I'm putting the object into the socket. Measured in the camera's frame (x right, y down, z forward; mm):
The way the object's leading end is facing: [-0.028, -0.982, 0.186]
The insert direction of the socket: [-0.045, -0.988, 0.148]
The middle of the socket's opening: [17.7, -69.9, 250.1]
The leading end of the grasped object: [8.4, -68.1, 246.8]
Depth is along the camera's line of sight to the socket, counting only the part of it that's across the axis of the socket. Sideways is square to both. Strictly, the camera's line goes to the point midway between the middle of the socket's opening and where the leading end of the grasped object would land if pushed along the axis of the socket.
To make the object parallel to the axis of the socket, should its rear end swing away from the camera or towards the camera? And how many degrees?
2.3° away
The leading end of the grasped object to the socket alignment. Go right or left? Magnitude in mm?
9.2 mm right
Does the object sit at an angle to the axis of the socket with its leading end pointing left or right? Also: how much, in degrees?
0.8° right
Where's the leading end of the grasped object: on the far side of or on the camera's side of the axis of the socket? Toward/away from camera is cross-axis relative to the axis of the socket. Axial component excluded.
Camera's side
